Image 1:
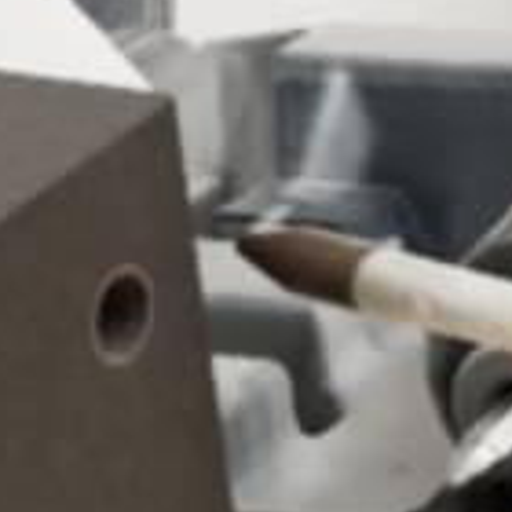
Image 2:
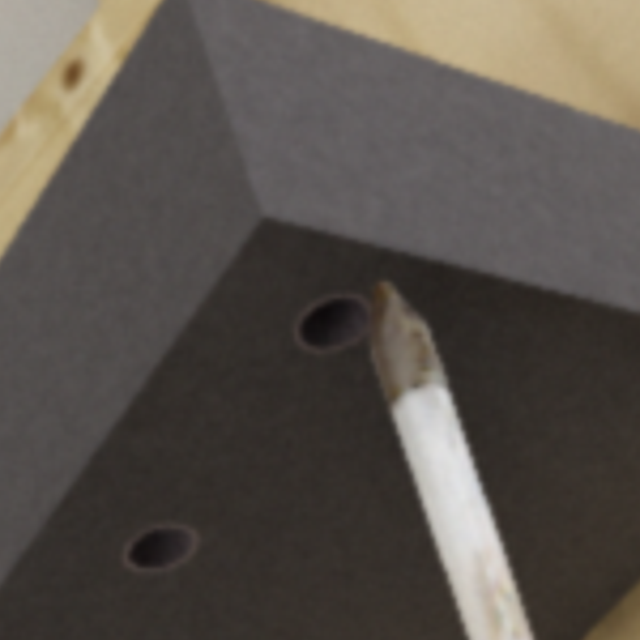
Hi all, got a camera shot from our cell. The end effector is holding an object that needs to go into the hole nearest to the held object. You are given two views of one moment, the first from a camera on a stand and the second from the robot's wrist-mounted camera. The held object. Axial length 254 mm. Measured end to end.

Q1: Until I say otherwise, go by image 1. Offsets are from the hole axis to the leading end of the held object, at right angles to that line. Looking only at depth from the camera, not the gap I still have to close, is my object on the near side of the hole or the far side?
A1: It's on the far side.

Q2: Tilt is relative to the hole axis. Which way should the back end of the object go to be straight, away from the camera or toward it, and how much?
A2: Away from the camera, 2 degrees.

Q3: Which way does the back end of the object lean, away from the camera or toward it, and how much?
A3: Toward the camera, 2 degrees.

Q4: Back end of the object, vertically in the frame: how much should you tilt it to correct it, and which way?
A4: 4°, up

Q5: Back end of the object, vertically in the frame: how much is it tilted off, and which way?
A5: 4°, down

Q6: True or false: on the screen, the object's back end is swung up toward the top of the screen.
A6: False

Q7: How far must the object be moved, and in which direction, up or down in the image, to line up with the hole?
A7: 7 mm down
